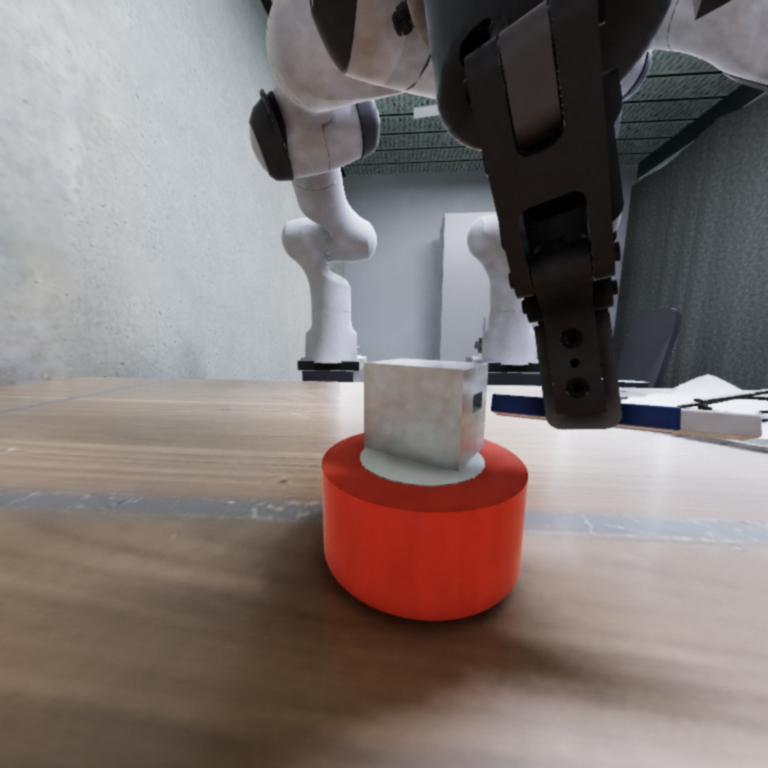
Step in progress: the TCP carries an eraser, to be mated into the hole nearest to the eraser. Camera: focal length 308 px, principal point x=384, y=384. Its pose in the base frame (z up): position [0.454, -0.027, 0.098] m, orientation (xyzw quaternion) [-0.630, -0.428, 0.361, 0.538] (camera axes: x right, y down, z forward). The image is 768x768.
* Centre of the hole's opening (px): x=477, y=401
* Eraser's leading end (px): x=494, y=404
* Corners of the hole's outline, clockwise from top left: x=473, y=395, x=482, y=390, x=481, y=408, x=472, y=413
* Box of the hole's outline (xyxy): [472, 390, 482, 413]
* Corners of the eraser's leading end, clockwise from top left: x=492, y=393, x=498, y=399, x=496, y=415, x=490, y=410
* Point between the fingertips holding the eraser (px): x=581, y=401
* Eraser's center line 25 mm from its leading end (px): x=561, y=410
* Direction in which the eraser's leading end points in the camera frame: [-0.83, -0.06, 0.55]
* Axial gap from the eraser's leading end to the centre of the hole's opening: 7.8 mm
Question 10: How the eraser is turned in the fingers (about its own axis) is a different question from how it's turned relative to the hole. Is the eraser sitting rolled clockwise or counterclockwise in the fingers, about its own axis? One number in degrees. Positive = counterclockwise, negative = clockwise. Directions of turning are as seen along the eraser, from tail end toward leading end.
-18
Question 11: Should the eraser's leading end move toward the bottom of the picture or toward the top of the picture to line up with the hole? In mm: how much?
0.3 mm up
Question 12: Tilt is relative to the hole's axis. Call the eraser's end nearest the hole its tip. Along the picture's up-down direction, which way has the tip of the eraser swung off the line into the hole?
Downward
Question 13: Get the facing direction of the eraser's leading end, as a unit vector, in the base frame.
[-0.82, -0.57, -0.04]
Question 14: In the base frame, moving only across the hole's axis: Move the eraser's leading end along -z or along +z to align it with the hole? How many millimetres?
0.0 mm
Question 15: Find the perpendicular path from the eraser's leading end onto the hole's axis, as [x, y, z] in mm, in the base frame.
[-0.9, 1.3, 0.0]
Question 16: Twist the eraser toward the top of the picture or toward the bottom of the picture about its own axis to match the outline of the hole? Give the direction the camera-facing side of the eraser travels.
Down
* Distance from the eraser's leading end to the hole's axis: 1.5 mm
